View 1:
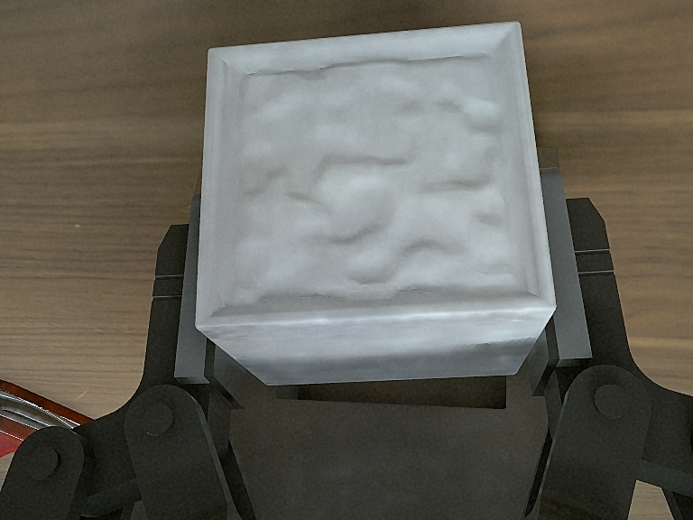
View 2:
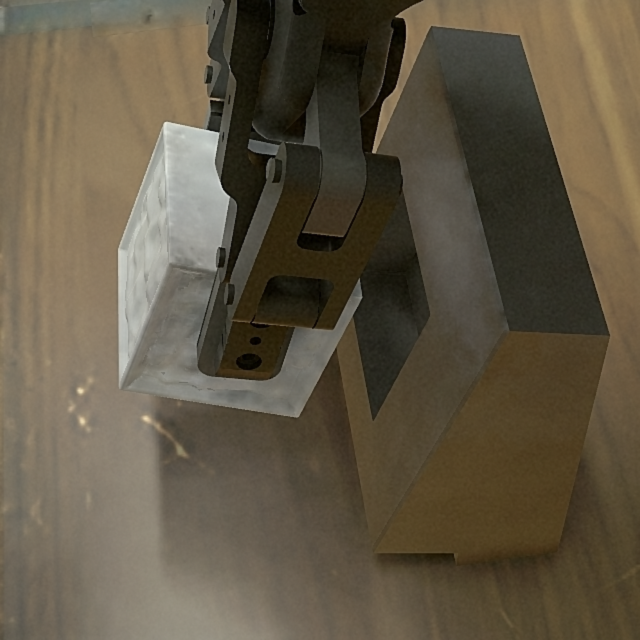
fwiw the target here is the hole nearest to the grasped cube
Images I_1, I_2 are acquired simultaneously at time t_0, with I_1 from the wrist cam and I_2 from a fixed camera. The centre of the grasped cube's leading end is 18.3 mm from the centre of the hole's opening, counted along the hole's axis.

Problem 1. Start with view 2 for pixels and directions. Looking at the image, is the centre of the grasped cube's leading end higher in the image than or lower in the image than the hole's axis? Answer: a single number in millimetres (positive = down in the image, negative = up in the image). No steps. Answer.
0
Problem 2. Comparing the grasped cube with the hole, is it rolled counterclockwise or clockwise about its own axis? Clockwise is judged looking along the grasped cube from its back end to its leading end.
Counterclockwise
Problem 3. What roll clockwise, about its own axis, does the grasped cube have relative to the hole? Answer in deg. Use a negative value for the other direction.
-6
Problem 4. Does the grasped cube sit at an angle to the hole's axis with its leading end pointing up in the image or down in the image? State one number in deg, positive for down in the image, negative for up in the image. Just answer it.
7
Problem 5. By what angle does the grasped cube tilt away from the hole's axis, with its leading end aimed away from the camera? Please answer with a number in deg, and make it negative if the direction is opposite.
1
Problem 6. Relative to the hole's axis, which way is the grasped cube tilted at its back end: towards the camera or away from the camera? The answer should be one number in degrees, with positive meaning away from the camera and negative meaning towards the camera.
-1
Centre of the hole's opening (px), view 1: [393, 300]
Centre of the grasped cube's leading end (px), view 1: [384, 269]
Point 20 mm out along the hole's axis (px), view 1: [382, 268]
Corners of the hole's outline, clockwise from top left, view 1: [299, 209], [506, 207], [507, 409], [274, 398]
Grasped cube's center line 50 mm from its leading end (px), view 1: [365, 173]
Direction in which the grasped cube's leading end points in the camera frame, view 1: [0.11, 0.32, 0.94]
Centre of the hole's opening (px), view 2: [384, 290]
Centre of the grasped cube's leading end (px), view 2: [321, 288]
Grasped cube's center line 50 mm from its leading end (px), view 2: [148, 255]
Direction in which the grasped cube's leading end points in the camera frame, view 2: [0.93, 0.17, 0.32]
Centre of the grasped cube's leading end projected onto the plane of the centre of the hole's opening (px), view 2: [383, 291]
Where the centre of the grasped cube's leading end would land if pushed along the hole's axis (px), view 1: [394, 299]
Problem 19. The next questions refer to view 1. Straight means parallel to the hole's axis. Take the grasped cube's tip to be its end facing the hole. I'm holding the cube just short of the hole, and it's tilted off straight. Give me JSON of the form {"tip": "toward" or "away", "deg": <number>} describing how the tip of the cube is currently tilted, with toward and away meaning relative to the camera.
{"tip": "away", "deg": 7}
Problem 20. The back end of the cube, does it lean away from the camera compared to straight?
No
